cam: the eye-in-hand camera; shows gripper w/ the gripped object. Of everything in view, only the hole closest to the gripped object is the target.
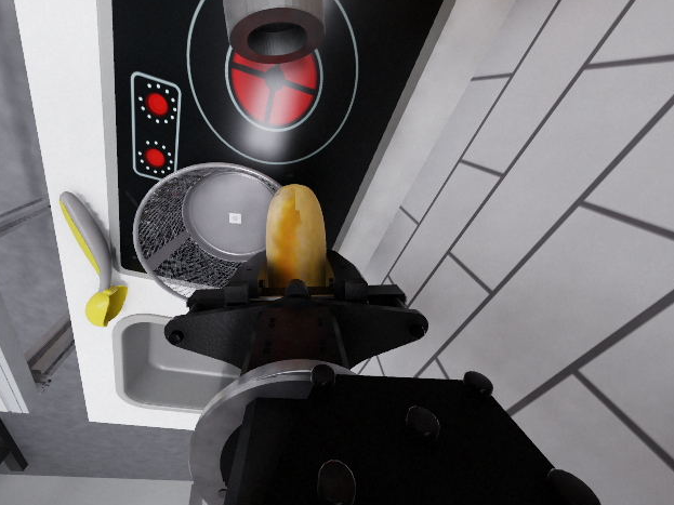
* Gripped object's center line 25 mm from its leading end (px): [295, 226]
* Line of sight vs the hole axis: 63°
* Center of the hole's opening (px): [277, 41]
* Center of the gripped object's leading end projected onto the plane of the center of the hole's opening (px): [279, 49]
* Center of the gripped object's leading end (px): [294, 184]
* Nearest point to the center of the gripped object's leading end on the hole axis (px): [293, 184]
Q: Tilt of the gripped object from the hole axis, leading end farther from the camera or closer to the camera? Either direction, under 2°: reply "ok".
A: ok
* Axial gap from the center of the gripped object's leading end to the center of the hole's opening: 68 mm
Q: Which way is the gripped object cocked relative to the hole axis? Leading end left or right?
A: Right
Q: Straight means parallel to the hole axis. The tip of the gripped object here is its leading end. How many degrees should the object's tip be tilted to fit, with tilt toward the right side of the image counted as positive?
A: -5°
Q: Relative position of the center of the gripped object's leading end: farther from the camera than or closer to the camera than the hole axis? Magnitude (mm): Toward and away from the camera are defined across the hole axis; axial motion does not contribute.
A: 8 mm farther
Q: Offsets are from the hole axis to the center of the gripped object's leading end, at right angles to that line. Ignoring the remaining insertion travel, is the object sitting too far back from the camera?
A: Yes.
